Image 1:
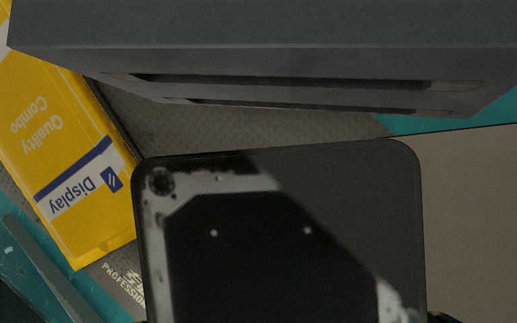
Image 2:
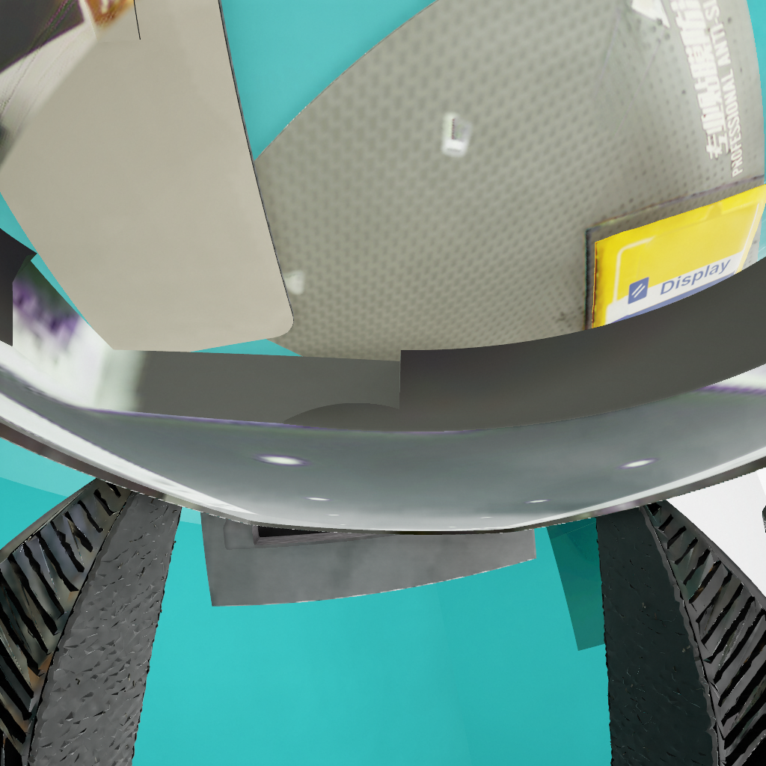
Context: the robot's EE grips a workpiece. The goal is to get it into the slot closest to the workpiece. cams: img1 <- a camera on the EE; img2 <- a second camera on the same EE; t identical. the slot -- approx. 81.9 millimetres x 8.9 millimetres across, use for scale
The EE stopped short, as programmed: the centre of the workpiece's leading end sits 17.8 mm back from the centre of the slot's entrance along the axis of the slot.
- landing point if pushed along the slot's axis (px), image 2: (370, 521)
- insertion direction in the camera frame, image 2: [-0.22, 0.24, 0.95]
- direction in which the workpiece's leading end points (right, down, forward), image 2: [-0.05, 0.40, 0.91]
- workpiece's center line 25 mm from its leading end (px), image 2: (386, 521)
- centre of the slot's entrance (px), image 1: (264, 81)
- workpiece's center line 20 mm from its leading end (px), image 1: (269, 220)
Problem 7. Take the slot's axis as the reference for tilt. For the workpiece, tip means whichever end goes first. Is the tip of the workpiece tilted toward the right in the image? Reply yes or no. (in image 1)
no
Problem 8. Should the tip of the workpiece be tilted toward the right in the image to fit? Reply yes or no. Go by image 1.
yes
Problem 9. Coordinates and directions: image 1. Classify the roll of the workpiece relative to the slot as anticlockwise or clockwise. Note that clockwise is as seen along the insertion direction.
clockwise
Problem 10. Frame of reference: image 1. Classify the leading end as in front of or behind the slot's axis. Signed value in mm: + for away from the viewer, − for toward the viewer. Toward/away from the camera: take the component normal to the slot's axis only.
-0.1
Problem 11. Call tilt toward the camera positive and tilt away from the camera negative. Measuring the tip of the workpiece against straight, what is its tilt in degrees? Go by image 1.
+7°
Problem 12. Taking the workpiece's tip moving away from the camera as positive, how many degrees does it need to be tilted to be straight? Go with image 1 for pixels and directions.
7°
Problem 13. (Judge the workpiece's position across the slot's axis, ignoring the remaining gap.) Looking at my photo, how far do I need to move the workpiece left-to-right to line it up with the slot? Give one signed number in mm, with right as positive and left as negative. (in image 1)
-1.7 mm
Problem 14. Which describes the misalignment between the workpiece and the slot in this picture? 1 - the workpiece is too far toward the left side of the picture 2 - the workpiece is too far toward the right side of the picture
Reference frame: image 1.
2
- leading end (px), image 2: (381, 526)
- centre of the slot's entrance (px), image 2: (375, 521)
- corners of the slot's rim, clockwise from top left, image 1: (127, 73), (434, 80), (428, 90), (145, 81)
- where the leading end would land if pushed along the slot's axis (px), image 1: (270, 81)
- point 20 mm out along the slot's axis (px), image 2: (389, 528)
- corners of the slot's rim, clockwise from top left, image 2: (251, 518), (483, 493), (486, 516), (253, 545)
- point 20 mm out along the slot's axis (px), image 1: (256, 155)
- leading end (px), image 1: (263, 147)
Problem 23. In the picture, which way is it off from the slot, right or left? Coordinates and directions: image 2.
left
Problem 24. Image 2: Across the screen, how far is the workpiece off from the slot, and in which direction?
1.7 mm to the left
